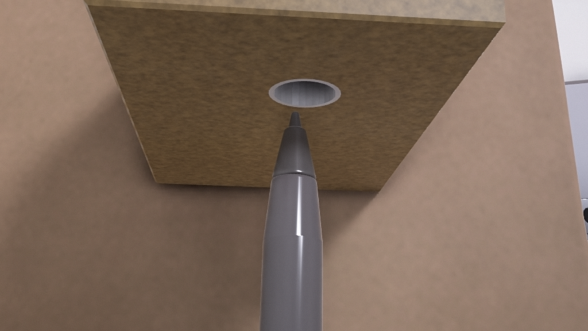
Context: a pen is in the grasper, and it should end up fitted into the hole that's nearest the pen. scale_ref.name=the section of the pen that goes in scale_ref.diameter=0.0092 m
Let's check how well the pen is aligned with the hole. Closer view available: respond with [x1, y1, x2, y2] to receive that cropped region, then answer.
[150, 71, 410, 331]
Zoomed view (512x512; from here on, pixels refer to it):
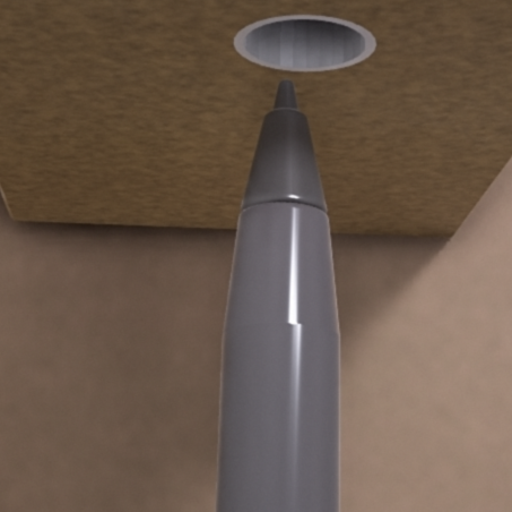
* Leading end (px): [286, 79]
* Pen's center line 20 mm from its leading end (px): [281, 312]
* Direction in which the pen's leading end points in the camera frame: [0.02, -0.94, 0.34]
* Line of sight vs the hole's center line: 67 degrees
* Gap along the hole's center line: 3 mm
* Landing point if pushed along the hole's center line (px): [287, 44]
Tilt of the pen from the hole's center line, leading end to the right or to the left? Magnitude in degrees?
0 degrees
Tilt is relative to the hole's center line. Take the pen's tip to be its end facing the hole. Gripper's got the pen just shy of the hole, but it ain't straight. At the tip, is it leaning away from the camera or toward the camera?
Away
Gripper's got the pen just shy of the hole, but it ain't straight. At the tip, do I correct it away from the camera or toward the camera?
Toward
